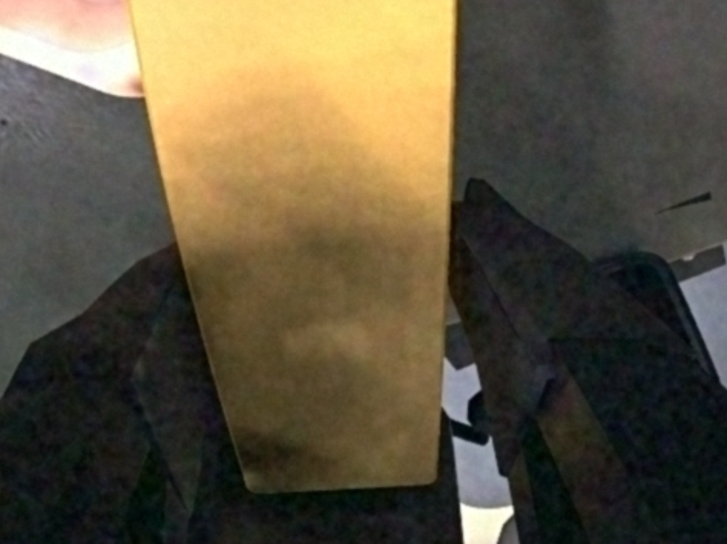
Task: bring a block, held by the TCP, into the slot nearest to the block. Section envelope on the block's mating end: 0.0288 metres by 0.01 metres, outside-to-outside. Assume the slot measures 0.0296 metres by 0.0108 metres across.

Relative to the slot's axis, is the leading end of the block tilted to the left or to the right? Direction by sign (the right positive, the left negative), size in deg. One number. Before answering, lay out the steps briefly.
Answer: Leading end at (341,465)
50 mm back along its center line: (307,154)
If it were straight, that would be at (429,198)
The difference has a component of 132.7 px to the left
At about 10.05 px/mm, that's 132.7 / 10.05 = 13.2 mm
Its rear end leans asin(13.2 / 50) = 15° that way, so its leading end points to the right
So: 15
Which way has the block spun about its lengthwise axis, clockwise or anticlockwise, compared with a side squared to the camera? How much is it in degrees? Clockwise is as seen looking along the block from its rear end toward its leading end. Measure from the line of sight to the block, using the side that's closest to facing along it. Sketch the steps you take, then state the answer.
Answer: Across its leading end, its midline runs from (251,470) to (433,460)
Square to the camera, that would run from (250,476) to (431,454)
So it's rolled about 5° clockwise
So: 5° clockwise
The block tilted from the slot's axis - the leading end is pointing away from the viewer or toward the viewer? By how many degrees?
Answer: 6° toward
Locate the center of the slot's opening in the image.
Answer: (307,477)
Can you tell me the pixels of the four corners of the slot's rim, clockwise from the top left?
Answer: (220,440), (394,456), (397,513), (213,498)
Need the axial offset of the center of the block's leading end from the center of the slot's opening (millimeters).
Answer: 5.0
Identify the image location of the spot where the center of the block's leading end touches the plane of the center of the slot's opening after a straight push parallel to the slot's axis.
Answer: (336,480)
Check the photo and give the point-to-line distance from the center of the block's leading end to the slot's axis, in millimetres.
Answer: 4.8
